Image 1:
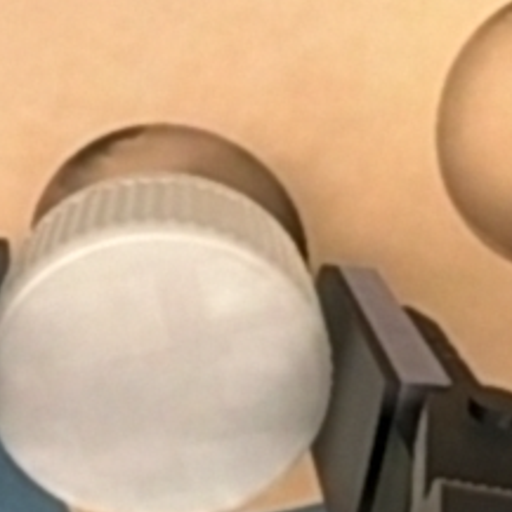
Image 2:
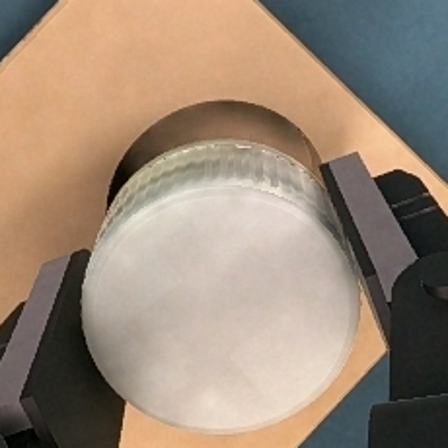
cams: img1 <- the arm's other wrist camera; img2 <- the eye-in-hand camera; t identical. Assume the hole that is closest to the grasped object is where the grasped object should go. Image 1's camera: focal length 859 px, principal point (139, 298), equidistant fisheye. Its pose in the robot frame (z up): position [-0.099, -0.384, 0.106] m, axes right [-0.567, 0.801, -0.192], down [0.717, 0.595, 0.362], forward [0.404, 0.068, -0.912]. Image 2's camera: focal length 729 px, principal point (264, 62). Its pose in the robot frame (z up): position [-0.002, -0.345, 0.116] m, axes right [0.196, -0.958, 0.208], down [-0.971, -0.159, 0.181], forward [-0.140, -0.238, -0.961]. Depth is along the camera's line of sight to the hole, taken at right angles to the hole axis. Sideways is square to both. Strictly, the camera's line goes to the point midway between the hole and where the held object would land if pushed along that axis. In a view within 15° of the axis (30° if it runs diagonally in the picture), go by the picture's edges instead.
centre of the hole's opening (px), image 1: (165, 263)
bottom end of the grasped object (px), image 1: (158, 321)
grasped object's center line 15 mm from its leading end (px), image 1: (156, 377)
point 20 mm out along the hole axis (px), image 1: (140, 313)
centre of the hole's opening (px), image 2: (221, 209)
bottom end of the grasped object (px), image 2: (223, 255)
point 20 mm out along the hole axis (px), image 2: (239, 254)
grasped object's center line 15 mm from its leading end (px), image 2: (222, 302)
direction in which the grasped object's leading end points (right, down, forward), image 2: [-0.05, -0.20, 0.98]
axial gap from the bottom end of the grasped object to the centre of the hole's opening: 19.9 mm
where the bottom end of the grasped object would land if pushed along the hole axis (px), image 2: (207, 210)
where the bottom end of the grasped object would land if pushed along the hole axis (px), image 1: (180, 271)

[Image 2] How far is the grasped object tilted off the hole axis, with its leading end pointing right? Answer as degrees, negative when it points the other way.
9
